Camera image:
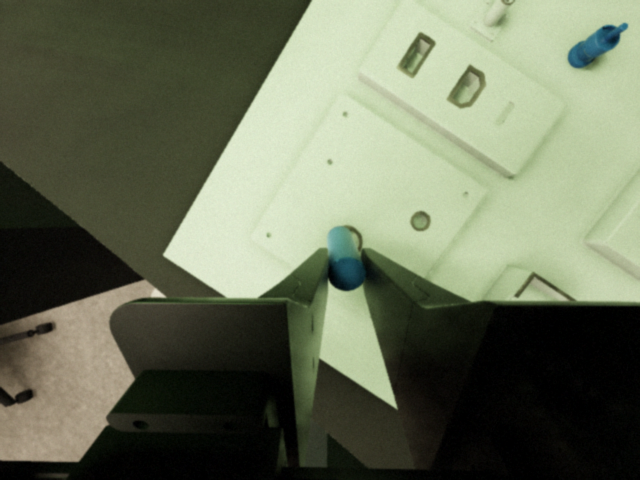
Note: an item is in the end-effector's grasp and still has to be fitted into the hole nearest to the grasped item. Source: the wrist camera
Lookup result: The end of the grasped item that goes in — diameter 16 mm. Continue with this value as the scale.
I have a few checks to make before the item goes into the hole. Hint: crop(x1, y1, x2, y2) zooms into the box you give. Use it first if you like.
crop(280, 210, 380, 310)
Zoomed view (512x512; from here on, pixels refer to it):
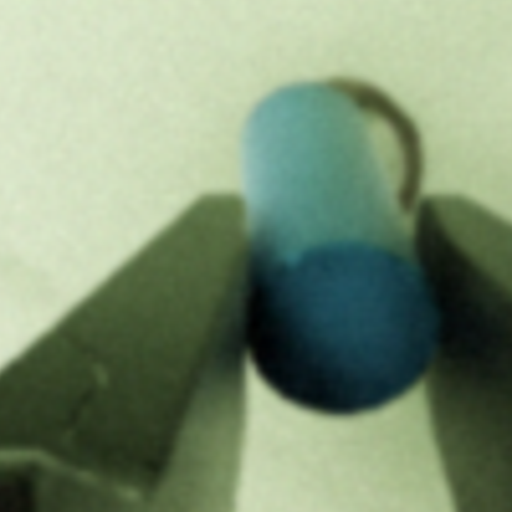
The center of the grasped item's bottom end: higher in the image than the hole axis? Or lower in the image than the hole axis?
Higher
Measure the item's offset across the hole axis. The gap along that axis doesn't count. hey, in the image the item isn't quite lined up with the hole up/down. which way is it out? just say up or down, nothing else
up
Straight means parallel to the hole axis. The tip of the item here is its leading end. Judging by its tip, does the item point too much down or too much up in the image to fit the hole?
up
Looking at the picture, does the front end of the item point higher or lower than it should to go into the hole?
higher
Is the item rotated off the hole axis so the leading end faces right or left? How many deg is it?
1.5 degrees left
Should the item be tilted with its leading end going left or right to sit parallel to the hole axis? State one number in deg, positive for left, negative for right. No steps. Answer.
-1.5
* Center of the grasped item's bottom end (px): (305, 144)
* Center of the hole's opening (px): (337, 167)
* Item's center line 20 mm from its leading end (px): (317, 202)
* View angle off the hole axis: 6.7 degrees
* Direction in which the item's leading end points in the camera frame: [0.02, -0.32, 0.95]
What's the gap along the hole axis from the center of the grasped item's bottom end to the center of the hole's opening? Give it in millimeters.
Unclear from nearly end-on: roughly 0 to 13 mm. A side view would settle it.
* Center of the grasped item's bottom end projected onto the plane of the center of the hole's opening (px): (303, 140)
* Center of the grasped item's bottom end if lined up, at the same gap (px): (340, 171)
